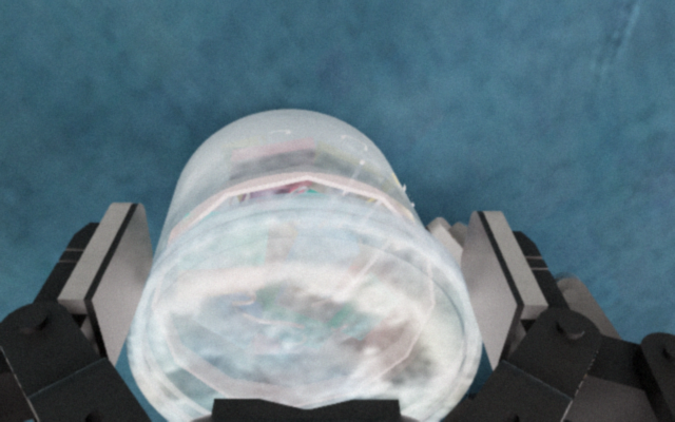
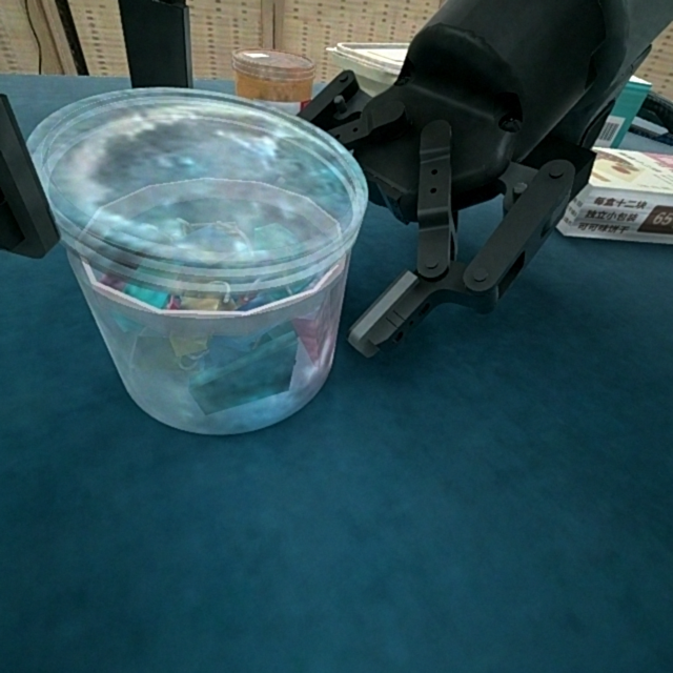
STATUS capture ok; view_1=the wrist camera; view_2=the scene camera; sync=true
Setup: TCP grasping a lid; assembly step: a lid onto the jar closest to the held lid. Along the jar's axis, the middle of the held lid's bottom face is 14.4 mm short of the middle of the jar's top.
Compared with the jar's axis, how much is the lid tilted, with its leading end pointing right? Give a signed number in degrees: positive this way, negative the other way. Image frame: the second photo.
-4
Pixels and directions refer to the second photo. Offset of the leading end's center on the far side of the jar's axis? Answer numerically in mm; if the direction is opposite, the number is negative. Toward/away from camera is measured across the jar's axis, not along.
1.9
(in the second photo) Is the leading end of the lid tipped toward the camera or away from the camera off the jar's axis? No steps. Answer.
away
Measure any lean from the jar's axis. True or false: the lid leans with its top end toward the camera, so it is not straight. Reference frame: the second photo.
True
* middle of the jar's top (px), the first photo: (298, 306)
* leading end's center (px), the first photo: (307, 332)
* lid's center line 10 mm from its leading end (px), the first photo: (306, 358)
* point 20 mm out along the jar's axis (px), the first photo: (302, 347)
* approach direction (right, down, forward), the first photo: [-0.13, -0.46, 0.88]
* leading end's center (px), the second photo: (217, 191)
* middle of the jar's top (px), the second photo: (221, 231)
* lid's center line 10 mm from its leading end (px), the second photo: (216, 163)
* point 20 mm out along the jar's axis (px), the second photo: (215, 177)
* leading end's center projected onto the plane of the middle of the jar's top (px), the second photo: (221, 229)
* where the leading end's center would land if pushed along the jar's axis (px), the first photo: (303, 304)
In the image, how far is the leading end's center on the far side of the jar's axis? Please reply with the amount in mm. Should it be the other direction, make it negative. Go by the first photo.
-0.5
